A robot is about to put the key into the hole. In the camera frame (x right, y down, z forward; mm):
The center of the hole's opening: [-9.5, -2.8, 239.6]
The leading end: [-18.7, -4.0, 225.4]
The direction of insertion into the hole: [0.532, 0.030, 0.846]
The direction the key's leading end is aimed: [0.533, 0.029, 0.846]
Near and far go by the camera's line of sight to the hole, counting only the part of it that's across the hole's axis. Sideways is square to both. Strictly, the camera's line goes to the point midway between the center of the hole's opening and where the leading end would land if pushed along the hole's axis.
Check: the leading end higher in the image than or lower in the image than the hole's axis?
Higher

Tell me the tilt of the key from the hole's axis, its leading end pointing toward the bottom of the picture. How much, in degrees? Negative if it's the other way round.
0

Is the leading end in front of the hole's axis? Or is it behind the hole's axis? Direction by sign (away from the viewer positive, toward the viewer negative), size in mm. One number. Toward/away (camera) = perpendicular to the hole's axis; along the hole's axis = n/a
0.3
